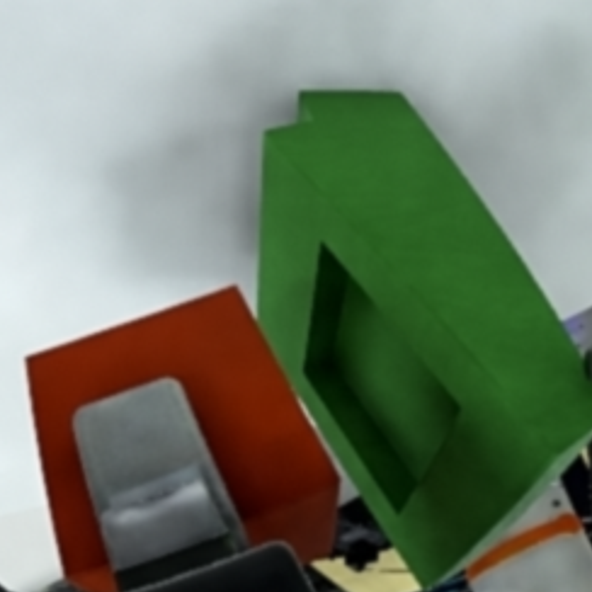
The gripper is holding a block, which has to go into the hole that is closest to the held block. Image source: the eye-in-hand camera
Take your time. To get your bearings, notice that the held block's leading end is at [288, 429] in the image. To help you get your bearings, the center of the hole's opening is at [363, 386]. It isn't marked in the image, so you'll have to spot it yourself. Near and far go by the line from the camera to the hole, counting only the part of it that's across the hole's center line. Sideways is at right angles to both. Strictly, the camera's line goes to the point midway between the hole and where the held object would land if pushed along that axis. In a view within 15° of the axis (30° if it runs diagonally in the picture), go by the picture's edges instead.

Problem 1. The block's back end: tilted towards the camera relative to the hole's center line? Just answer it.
No

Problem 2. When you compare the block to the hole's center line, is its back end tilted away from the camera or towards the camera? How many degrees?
Away, 8 degrees

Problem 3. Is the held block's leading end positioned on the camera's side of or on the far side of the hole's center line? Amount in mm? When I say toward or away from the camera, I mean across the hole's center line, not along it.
Camera's side, 0.5 mm

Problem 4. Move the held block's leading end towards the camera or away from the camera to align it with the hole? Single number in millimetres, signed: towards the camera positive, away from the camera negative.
-0.5

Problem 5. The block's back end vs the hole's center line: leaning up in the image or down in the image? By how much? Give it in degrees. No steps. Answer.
0 degrees

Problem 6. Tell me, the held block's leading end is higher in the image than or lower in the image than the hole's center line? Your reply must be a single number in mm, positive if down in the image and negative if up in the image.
2.4

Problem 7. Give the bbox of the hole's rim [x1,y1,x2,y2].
[302, 239, 461, 516]

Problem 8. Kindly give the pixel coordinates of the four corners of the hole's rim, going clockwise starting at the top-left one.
[320, 239], [461, 407], [398, 516], [302, 372]

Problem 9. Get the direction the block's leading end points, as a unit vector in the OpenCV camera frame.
[0.93, -0.31, 0.20]

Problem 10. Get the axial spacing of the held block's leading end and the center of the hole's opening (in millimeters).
22.1 mm
